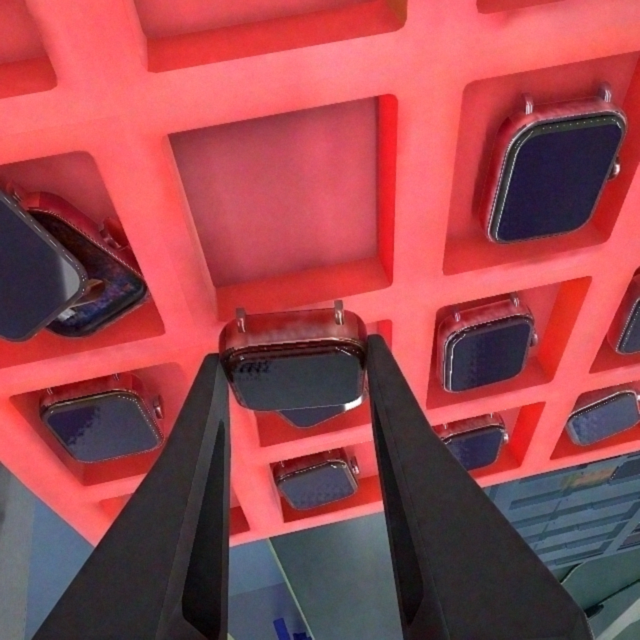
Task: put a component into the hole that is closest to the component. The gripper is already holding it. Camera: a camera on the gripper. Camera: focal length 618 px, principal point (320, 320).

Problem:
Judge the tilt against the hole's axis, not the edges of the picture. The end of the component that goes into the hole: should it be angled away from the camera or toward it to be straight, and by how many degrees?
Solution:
Away from the camera, 12°

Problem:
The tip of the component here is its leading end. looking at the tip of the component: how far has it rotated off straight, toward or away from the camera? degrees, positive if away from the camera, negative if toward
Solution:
-12°

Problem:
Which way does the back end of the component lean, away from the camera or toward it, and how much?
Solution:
Away from the camera, 12 degrees.

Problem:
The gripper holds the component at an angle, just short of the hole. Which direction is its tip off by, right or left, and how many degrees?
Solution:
Right, 9 degrees

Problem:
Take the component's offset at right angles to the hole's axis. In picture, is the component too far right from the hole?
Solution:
No

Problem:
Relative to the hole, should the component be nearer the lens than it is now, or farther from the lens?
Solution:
Nearer

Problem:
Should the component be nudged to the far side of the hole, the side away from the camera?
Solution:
No

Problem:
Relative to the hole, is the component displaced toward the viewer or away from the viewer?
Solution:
Away from the viewer
